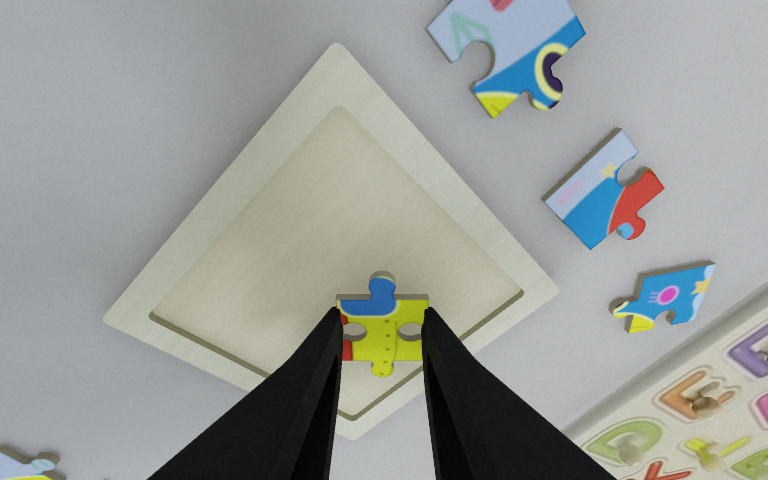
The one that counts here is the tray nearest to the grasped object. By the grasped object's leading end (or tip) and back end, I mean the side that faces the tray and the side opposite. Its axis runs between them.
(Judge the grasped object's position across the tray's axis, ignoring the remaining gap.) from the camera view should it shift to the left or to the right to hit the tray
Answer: to the left
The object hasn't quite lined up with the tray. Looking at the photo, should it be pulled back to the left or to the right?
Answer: It should be pulled back to the left.
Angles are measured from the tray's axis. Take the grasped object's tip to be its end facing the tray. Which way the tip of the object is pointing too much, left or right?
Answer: It points too much to the right.
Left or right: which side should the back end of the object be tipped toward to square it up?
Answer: Right
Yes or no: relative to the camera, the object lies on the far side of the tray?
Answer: Yes
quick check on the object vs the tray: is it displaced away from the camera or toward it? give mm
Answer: away from the camera, 9 mm
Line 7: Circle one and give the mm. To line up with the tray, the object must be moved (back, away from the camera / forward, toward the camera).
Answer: Forward, toward the camera, 9 mm
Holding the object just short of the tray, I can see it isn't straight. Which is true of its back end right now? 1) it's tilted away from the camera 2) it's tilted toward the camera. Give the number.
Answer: 1
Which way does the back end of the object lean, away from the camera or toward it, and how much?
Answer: Away from the camera, 4 degrees.
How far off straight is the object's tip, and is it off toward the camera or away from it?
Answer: 4°, toward the camera
